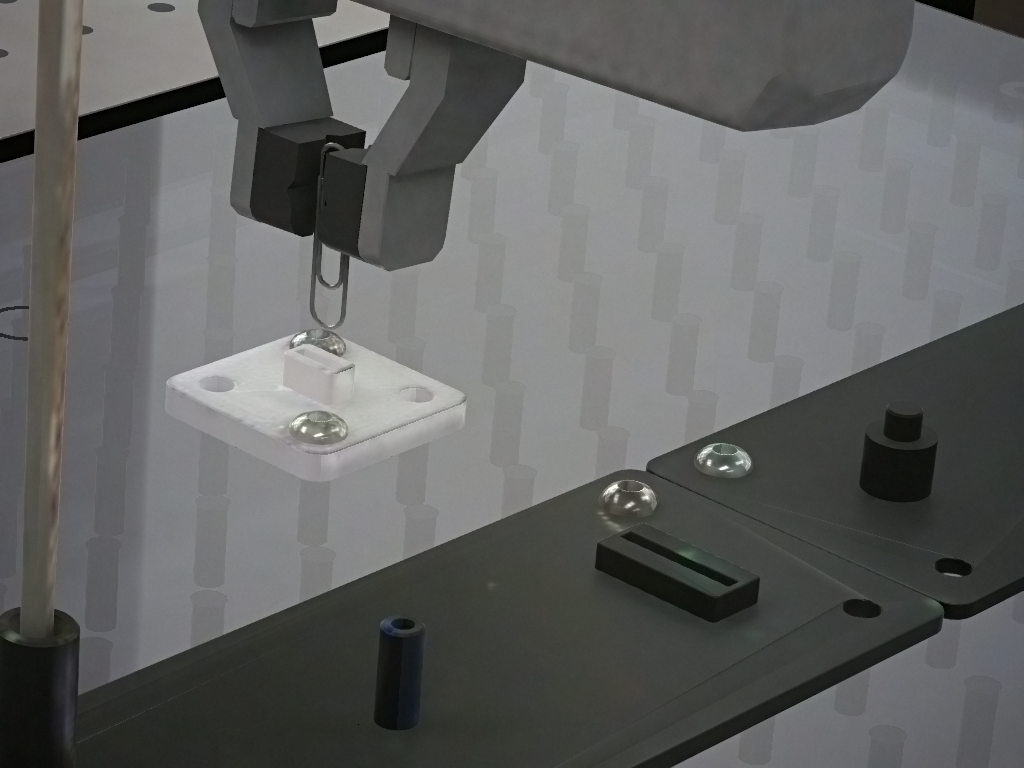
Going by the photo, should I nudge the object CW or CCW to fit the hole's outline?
Nudge it 8° CW.
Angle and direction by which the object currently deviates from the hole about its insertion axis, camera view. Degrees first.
8° counterclockwise
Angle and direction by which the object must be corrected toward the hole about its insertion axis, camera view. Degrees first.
8° clockwise
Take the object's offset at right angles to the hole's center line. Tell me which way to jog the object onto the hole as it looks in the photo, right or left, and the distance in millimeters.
Left, 0.9 millimeters
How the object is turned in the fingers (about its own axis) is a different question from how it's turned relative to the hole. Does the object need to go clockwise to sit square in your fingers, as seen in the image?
Yes
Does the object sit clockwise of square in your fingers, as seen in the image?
No
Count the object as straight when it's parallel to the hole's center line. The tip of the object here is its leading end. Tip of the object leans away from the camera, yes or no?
No
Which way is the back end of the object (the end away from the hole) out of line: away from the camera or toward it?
Away from the camera
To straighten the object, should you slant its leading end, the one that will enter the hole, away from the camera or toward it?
away
